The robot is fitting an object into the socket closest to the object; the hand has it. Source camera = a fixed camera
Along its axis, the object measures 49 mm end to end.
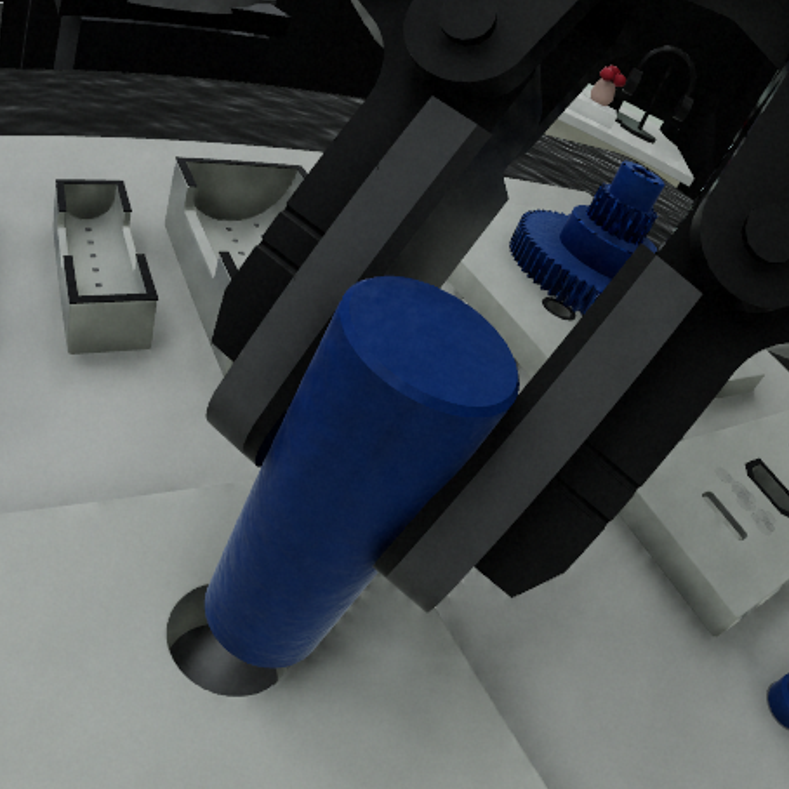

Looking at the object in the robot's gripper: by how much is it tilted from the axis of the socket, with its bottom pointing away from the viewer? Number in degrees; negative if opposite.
1
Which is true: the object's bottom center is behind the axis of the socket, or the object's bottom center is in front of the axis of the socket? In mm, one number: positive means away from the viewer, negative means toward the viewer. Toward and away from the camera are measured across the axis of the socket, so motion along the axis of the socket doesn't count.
2.8
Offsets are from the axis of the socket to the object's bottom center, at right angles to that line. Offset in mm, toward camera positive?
-2.8 mm
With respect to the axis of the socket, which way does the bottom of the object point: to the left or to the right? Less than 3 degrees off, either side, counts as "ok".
left
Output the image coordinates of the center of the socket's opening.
(231, 636)
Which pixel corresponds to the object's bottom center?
(263, 613)
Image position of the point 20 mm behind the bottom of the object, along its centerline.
(313, 532)
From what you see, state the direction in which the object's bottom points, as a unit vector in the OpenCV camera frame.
[-0.45, 0.68, 0.58]
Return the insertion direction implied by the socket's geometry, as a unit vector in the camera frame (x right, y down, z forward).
[-0.35, 0.74, 0.58]
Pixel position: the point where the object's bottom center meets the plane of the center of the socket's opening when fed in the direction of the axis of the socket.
(259, 626)
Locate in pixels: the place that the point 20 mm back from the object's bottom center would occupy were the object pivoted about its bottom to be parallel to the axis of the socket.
(294, 522)
